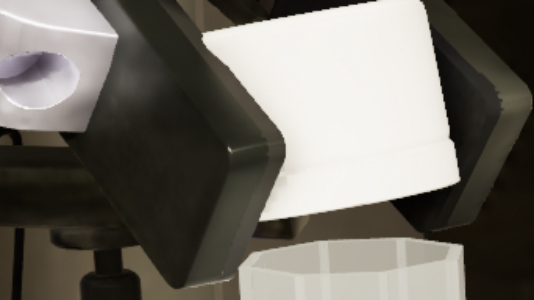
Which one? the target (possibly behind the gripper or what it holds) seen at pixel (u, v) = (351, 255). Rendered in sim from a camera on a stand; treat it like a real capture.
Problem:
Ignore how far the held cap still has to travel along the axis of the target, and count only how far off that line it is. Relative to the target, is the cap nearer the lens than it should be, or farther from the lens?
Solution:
Farther
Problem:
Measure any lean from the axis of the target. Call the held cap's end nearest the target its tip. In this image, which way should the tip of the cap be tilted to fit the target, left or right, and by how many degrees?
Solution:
Left, 7 degrees
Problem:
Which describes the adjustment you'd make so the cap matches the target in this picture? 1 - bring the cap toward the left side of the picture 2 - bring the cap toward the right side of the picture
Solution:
2
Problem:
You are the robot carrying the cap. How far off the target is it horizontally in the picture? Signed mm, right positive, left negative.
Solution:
-2.9 mm
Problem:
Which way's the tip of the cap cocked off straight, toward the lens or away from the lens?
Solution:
Toward
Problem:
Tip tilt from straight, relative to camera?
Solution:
6° toward the camera.
